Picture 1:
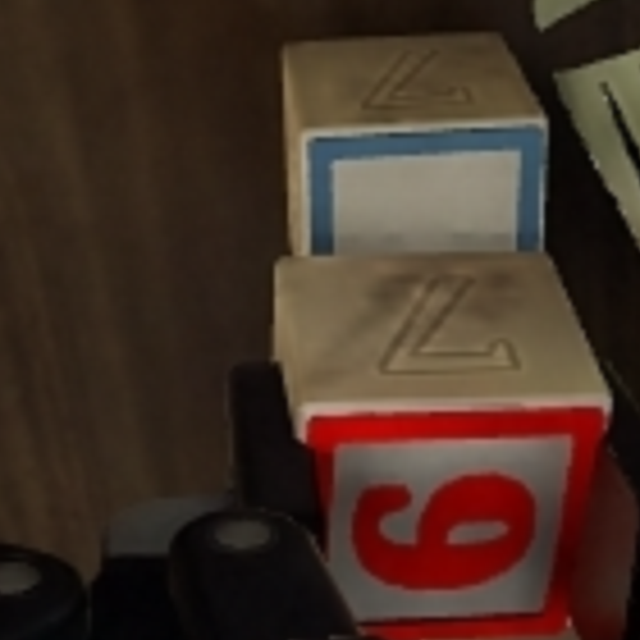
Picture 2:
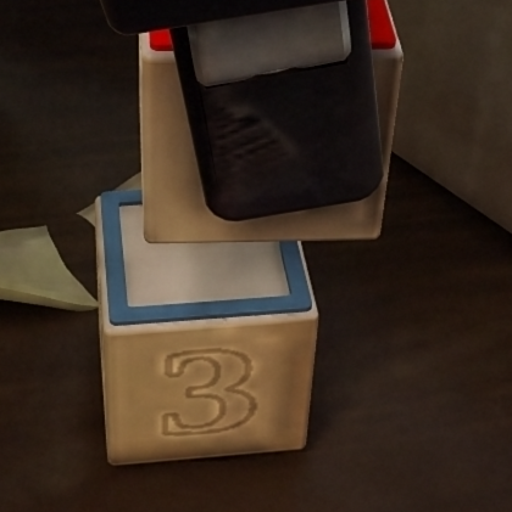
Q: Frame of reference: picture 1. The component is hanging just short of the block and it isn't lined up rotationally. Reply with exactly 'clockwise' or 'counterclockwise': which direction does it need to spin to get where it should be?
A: counterclockwise
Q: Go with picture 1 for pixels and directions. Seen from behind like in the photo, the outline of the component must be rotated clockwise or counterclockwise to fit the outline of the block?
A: counterclockwise
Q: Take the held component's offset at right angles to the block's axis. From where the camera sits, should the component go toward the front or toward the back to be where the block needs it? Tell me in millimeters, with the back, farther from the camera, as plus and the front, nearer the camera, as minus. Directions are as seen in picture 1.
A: -4.5 mm
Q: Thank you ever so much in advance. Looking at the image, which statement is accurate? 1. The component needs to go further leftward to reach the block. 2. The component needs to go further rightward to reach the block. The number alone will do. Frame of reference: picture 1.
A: 2
